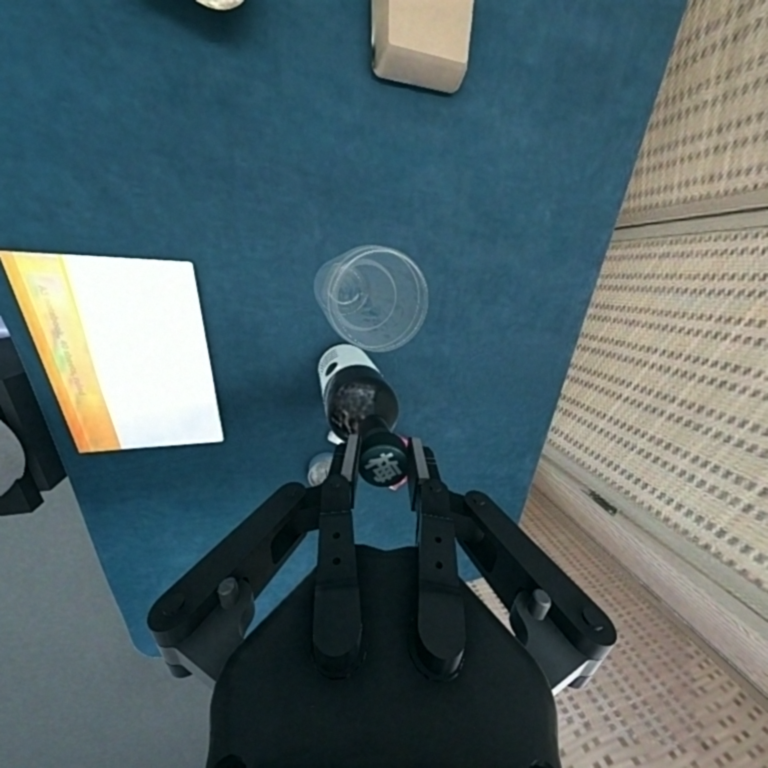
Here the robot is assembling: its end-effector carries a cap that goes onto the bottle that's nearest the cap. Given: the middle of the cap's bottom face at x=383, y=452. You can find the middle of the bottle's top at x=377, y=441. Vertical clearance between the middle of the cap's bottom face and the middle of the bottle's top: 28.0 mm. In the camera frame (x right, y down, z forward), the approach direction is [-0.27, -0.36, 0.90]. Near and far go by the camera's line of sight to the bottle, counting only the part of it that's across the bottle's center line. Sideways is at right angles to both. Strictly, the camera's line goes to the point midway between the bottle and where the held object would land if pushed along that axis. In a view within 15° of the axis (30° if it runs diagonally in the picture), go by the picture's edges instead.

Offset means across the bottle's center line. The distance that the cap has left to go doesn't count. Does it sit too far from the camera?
No.

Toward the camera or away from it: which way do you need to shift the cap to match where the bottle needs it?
Away

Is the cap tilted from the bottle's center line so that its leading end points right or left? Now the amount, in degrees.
14.0° right

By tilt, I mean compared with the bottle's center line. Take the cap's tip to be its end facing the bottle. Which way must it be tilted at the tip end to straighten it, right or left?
left

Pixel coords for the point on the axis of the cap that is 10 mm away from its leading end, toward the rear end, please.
x=383, y=462

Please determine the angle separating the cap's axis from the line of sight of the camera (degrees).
35.3

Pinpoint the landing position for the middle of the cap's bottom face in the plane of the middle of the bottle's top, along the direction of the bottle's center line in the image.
x=373, y=429

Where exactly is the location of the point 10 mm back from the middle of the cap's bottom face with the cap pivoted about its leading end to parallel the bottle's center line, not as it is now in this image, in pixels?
x=388, y=462
